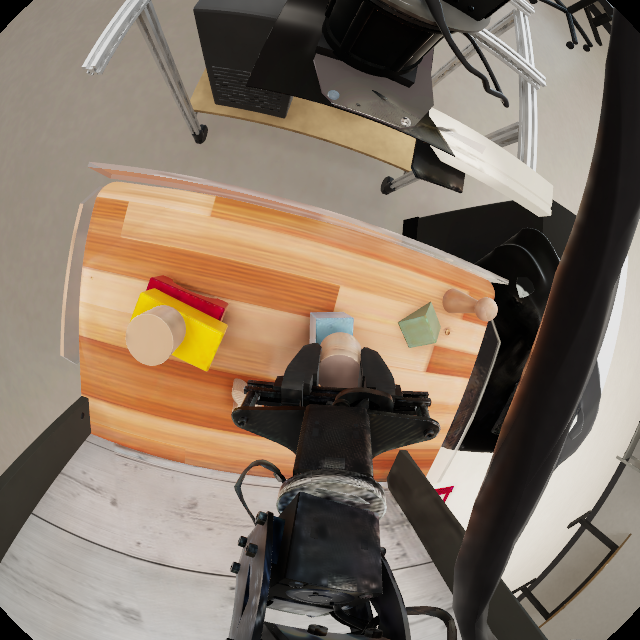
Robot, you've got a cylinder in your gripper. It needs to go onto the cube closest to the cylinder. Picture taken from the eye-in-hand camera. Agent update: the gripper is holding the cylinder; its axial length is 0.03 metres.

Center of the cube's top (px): (334, 337)
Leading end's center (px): (340, 350)
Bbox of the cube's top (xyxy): [315, 317, 354, 358]
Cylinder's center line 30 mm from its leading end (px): (339, 374)
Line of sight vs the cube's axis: 21°
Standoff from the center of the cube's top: 19.4 mm
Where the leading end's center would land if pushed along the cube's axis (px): (333, 343)
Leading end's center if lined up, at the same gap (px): (341, 345)
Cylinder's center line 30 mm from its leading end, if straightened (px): (353, 365)
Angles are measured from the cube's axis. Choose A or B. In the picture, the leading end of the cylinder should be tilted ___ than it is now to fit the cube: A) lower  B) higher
A
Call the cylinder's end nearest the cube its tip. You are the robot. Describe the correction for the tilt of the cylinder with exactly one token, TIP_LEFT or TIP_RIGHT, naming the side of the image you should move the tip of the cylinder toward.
TIP_LEFT
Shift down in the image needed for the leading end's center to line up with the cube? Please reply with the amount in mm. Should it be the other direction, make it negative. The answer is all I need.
-4.2
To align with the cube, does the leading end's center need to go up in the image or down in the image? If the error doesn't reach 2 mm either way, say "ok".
Up
